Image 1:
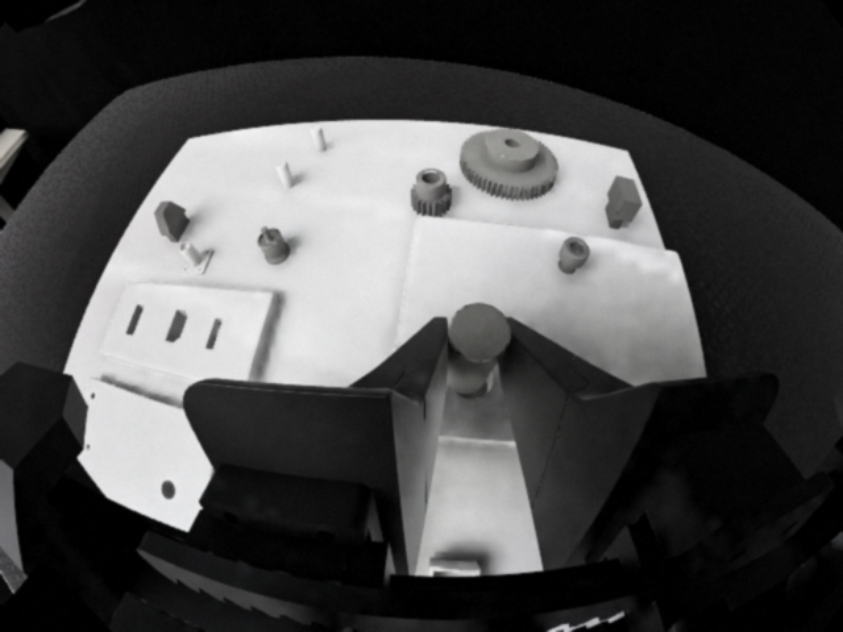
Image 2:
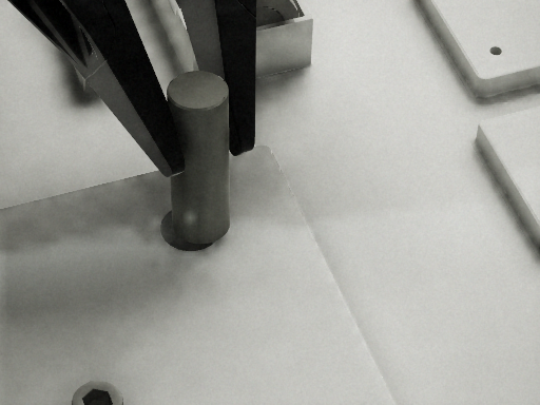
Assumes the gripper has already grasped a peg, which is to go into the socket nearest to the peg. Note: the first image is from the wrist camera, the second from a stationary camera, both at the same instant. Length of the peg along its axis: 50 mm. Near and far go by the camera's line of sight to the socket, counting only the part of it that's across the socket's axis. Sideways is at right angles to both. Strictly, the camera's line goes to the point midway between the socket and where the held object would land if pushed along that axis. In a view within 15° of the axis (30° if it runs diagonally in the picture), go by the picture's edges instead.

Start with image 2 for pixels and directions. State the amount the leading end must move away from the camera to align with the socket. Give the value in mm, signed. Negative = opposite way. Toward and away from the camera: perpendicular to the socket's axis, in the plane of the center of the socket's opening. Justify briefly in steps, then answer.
Image 2: leading end at (201, 224), socket at (190, 227)
Image 1: leading end at (465, 373), socket at (471, 377)
Let g be the gap along the axis, d the offset away from image 2's camera, and s the offset to the right in image 2
s ≈ 2.9 mm
In image 2 it looks 0.8 mm out along the axis: 0.65 g + 0.76 d = 0.8
In image 1 it looks 0.6 mm out along the axis: 0.3 g - 0.95 d + 0.02 s = 0.6
Solving: g = 1.4 mm, d = -0.1 mm
Answer: 0.1
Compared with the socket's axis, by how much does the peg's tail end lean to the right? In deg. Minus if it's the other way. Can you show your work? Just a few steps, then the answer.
Leading end at (201, 224)
30 mm back along its center line: (199, 144)
If it were straight, that would be at (200, 151)
The difference has a component of 1.5 px to the left
At about 3.74 px/mm, that's 1.5 / 3.74 = 0.4 mm
Its tail end leans asin(0.4 / 30) = 1° that way, so its leading end points to the right
Answer: -1
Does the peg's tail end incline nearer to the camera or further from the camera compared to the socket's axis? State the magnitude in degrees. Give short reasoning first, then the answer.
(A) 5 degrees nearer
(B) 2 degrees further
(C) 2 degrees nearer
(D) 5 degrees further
Leading end at (201, 224)
30 mm back along its center line: (199, 144)
If it were straight, that would be at (200, 151)
The difference has a component of 6.7 px further from the camera
At about 2.74 px/mm, that's 6.7 / 2.74 = 2.4 mm
Its tail end leans asin(2.4 / 30) = 5° that way, so its leading end points nearer to the camera
Answer: D
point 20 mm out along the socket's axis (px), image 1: (478, 361)
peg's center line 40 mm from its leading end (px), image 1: (476, 342)
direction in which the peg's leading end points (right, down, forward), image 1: [0.04, 0.37, 0.93]
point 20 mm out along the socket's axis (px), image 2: (190, 179)
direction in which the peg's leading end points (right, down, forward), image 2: [-0.01, 0.72, 0.69]
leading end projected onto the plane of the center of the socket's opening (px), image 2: (201, 227)
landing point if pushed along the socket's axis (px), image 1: (464, 374)
